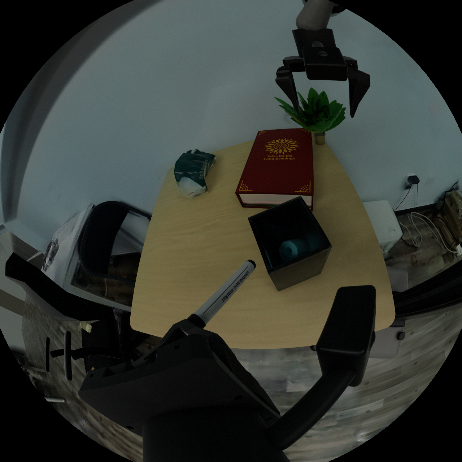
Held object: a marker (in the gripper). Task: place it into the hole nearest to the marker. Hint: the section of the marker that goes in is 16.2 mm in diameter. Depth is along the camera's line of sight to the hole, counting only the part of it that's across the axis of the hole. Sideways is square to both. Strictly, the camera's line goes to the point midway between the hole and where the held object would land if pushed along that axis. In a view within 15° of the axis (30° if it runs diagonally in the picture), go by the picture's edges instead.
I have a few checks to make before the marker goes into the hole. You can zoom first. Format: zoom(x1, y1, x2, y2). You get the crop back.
zoom(190, 180, 320, 310)
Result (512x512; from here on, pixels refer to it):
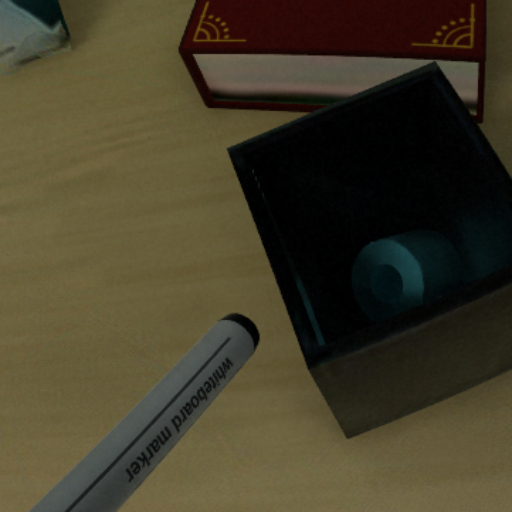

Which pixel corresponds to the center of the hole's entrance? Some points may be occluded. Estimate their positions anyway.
(386, 283)

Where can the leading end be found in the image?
(241, 330)

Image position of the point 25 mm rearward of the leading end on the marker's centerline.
(203, 373)

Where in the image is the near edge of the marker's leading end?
(257, 323)

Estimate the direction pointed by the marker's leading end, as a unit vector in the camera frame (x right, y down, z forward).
[0.55, -0.39, 0.74]

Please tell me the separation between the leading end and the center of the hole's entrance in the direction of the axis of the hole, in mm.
91

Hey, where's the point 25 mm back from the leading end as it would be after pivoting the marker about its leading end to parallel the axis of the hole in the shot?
(184, 348)

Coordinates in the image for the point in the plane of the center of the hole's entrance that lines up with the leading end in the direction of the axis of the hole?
(390, 279)

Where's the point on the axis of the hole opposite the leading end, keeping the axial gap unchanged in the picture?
(237, 334)

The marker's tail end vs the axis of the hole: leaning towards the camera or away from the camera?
Towards

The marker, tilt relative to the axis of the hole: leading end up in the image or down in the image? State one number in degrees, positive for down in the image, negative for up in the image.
-22

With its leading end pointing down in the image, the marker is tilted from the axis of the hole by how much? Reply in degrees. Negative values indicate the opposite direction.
-22

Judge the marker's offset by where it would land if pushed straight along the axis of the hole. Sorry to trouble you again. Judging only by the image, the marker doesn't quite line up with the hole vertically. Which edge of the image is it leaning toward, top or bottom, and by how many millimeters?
Top, 1 mm

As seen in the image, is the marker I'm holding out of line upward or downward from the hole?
upward

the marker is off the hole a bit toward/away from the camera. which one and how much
toward, 3 mm

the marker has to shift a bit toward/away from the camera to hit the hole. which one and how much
away, 3 mm
